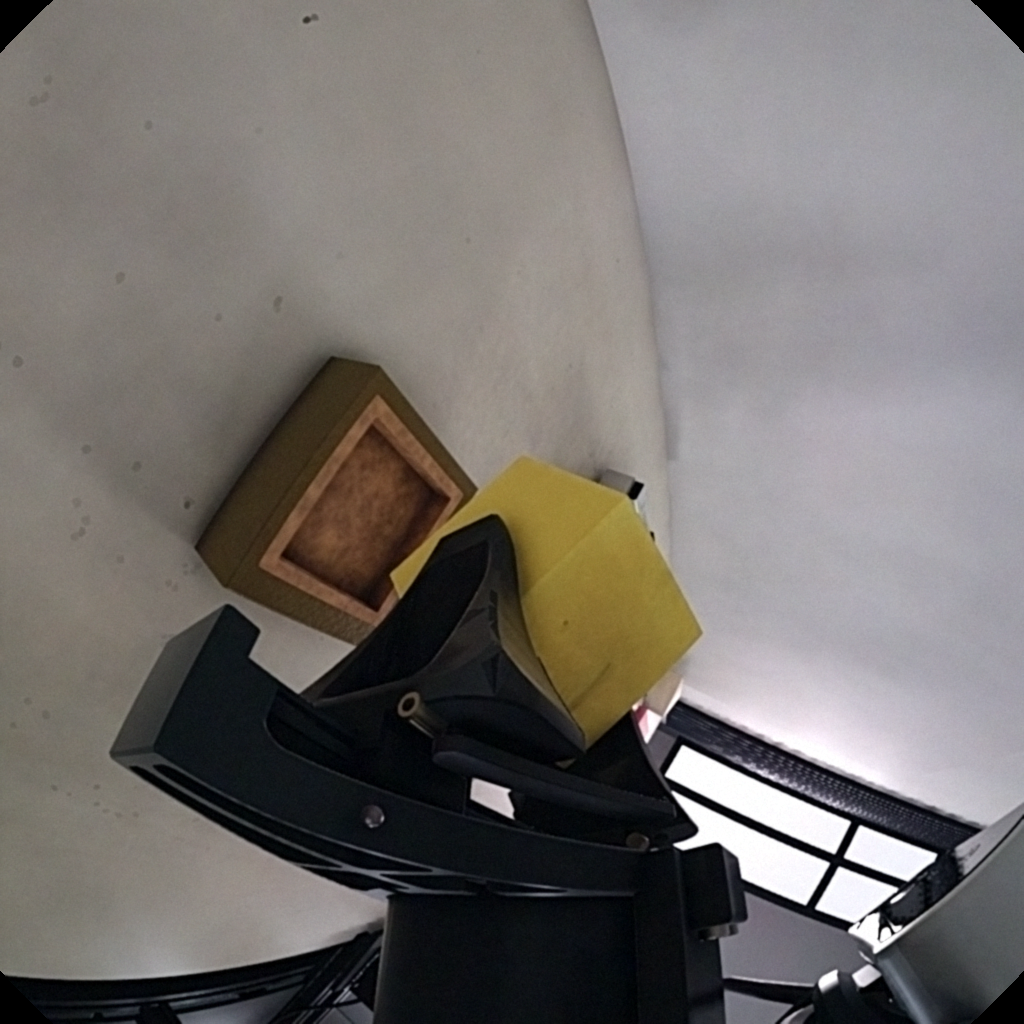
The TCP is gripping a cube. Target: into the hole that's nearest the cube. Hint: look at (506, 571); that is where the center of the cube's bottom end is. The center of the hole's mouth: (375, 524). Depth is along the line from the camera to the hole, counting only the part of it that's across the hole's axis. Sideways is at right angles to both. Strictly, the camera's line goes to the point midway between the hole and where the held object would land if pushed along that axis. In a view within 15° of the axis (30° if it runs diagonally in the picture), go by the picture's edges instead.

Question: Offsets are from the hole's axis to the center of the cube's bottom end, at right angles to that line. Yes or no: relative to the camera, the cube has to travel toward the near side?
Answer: Yes
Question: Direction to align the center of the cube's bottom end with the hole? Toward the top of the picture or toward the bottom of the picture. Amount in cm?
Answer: Down, 0.82 cm
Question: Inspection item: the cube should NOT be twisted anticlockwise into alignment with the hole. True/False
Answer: False
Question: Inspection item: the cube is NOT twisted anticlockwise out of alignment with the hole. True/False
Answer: True
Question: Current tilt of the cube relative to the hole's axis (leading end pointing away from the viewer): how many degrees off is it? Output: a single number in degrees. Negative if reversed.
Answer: 29.2
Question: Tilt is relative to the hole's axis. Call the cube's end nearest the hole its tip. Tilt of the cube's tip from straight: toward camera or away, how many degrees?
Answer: Away, 29.2°
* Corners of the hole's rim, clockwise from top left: (376, 416), (451, 498), (377, 613), (277, 558)
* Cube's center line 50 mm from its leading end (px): (578, 639)
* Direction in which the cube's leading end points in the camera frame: [-0.40, -0.27, 0.88]
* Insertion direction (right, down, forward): [-0.78, -0.34, 0.52]
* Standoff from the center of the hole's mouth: 5.12 cm
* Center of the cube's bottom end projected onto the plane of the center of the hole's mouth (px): (411, 521)
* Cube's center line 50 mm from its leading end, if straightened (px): (630, 633)
